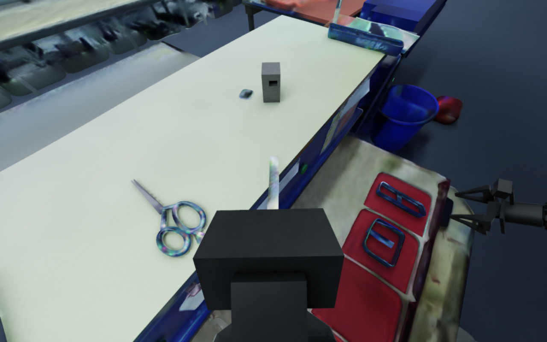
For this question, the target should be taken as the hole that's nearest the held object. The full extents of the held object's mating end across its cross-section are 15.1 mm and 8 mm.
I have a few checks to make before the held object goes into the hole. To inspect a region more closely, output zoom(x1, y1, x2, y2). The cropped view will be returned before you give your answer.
zoom(170, 50, 330, 210)
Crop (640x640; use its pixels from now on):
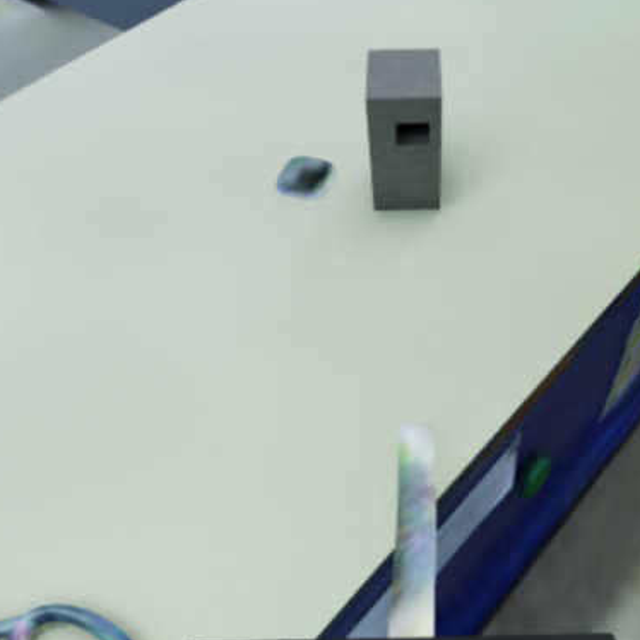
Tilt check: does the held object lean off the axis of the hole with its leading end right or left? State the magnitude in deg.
1 deg left
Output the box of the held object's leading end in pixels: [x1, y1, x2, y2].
[397, 421, 432, 436]
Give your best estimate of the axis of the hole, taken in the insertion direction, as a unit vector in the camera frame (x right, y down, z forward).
[-0.01, -0.85, 0.52]
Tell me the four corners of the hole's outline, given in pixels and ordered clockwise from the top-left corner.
(395, 123), (429, 122), (429, 144), (396, 144)
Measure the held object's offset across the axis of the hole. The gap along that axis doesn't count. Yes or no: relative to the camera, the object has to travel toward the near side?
Yes
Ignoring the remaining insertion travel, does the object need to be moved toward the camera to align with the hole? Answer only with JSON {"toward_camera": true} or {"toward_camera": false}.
{"toward_camera": true}
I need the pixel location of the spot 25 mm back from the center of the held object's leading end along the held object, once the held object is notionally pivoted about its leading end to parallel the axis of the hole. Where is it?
(415, 476)
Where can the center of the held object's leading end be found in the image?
(415, 429)
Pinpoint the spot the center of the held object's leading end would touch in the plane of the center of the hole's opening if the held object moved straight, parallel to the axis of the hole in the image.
(412, 142)
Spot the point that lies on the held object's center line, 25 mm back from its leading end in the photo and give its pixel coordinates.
(415, 467)
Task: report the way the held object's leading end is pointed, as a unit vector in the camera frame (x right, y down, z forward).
[-0.01, -0.71, 0.71]
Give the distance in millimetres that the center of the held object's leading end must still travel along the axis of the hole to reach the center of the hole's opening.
216 mm
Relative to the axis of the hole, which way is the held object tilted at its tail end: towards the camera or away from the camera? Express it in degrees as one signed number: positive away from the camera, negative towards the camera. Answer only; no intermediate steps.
-14
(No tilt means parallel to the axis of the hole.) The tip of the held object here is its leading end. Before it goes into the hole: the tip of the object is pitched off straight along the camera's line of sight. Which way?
Away from the lens
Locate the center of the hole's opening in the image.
(412, 134)
